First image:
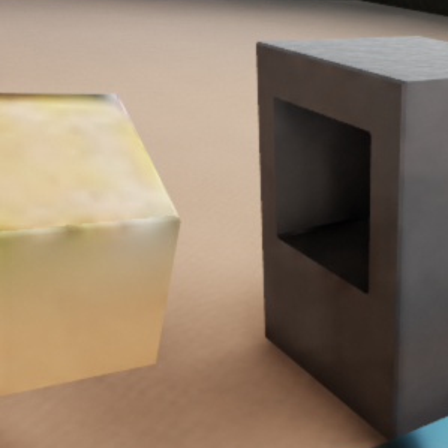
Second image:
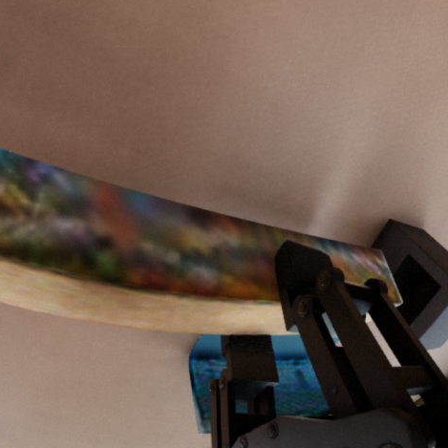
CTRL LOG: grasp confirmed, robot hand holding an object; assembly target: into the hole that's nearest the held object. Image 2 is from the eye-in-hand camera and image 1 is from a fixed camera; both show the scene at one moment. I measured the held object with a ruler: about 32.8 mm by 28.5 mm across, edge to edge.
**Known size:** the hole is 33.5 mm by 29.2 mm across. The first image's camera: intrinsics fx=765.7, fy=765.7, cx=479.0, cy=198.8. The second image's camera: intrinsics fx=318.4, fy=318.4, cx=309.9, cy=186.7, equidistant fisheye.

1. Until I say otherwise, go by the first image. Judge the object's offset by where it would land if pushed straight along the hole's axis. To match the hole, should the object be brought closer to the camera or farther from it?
Farther

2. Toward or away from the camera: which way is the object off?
Toward the camera

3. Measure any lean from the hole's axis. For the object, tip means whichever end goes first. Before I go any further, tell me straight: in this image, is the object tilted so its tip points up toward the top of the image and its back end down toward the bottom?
No
